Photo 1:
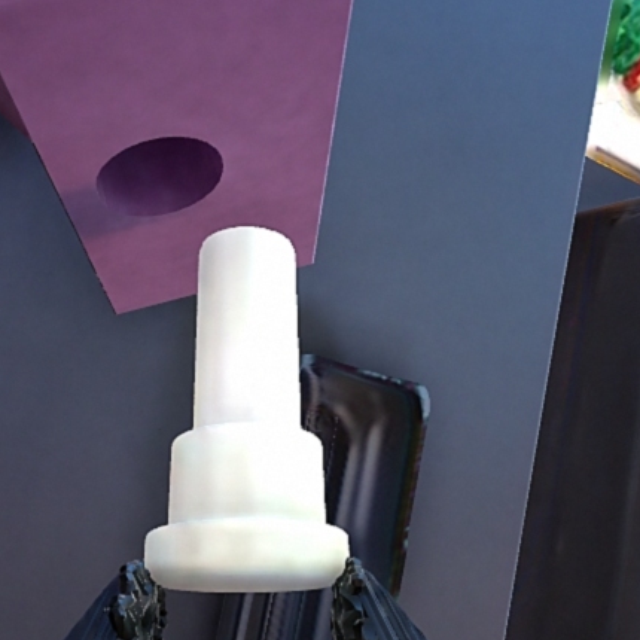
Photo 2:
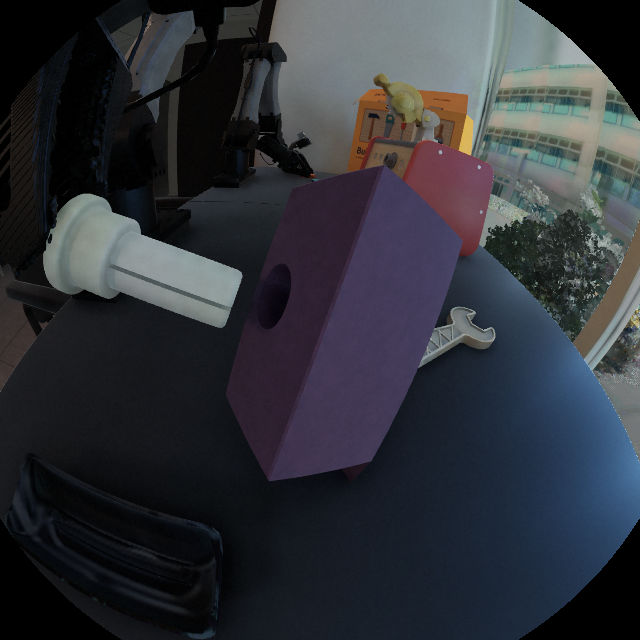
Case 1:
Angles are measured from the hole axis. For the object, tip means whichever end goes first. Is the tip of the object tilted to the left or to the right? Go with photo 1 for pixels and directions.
The tip is tilted to the right.

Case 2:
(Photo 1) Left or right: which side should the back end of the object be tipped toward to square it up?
Right

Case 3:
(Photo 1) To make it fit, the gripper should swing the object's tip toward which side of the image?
Left

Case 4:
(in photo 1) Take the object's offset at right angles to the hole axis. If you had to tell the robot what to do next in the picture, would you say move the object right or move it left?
I'd say move it left.

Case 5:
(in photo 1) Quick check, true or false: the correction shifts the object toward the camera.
True

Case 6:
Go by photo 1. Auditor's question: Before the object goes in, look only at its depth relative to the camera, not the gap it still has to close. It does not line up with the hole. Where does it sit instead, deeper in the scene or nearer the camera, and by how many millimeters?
Deeper in the scene, 3.4 mm

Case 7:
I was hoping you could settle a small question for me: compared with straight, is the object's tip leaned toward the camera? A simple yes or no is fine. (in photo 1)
No

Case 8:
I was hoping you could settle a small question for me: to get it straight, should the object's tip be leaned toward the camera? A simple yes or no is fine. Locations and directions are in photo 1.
Yes
